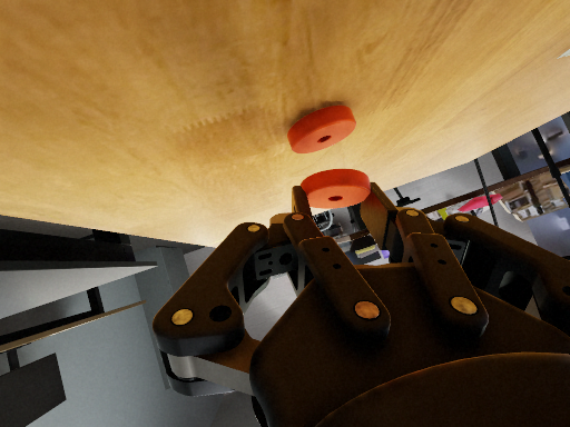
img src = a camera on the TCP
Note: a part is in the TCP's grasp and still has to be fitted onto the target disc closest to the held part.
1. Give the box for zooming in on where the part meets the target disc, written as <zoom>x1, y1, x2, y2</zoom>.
<zoom>260, 80, 390, 210</zoom>
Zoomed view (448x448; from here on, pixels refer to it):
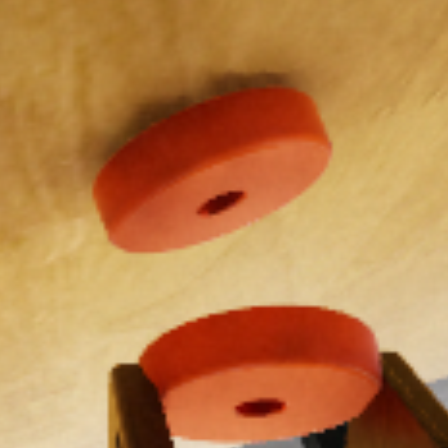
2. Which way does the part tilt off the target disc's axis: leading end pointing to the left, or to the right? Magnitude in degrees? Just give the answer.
Right, 13 deg
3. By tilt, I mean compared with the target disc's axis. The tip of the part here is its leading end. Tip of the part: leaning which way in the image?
Right
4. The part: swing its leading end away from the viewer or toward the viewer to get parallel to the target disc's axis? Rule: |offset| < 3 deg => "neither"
Toward
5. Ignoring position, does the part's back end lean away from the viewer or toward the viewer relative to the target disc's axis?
Toward
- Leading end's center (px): (254, 352)
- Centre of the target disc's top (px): (221, 203)
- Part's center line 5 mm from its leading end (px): (257, 381)
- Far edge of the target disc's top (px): (232, 234)
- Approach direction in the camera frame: [-0.33, -0.94, 0.13]
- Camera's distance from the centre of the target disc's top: 17.4 cm
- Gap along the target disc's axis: 23.9 mm
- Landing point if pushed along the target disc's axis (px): (203, 217)
